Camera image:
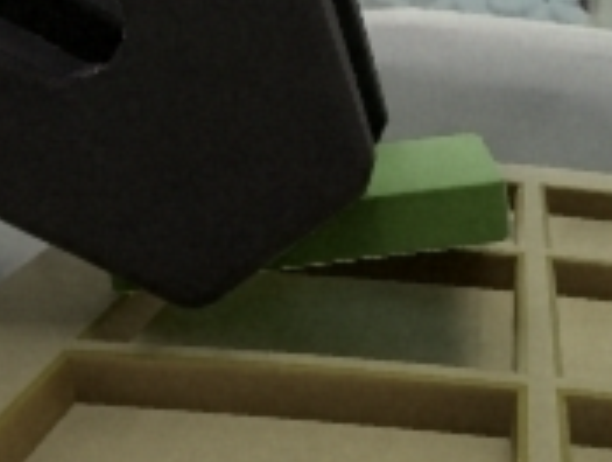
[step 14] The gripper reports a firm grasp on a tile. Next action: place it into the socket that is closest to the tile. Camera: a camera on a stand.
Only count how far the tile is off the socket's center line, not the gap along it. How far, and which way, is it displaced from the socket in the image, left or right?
0.8 mm left

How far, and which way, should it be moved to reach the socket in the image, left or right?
0.8 mm right

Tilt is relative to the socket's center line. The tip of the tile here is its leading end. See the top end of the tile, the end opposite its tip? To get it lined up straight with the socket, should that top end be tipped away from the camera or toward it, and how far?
Toward the camera, 3 degrees.

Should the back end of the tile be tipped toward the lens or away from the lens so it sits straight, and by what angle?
Toward the lens, 3°

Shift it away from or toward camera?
Toward

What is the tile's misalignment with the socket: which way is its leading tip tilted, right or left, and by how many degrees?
Right, 10 degrees

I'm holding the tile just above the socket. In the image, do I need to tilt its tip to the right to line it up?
No

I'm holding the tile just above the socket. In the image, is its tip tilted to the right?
Yes
